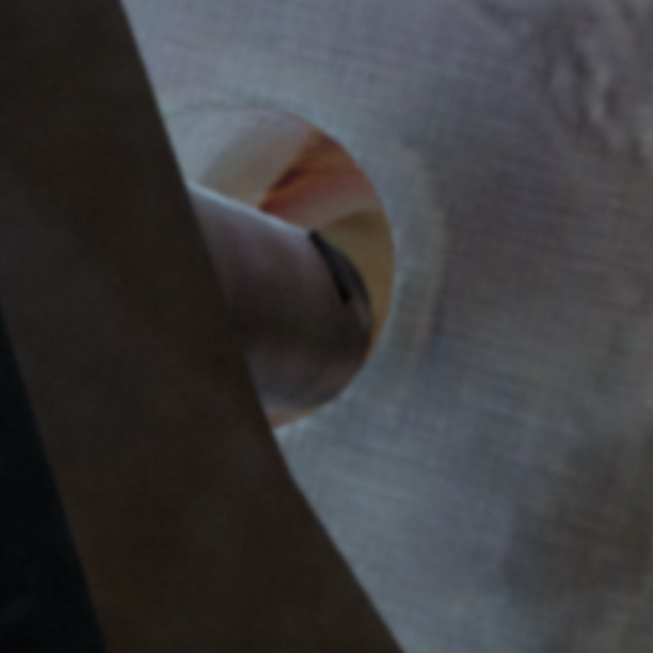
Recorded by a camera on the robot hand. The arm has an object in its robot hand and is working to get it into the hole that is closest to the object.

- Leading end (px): (284, 320)
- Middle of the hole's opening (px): (231, 265)
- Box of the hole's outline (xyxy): [73, 102, 394, 434]
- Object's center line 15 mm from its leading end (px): (245, 310)
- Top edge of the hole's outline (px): (226, 101)
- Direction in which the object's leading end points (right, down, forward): [0.29, 0.25, 0.92]
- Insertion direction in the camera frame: [0.29, 0.27, 0.92]
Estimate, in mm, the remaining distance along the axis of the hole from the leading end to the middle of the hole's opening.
Unclear when looking along the axis: roughly 7 to 30 mm. A look from the side would settle it.
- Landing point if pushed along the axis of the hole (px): (317, 331)
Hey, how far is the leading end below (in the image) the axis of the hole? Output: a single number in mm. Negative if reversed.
5.5
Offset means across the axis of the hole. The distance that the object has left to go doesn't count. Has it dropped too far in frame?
Yes
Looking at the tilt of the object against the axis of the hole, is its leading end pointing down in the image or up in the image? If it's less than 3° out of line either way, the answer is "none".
none
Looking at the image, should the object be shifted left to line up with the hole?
Yes
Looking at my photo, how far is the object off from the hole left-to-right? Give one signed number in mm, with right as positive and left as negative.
+7.0 mm
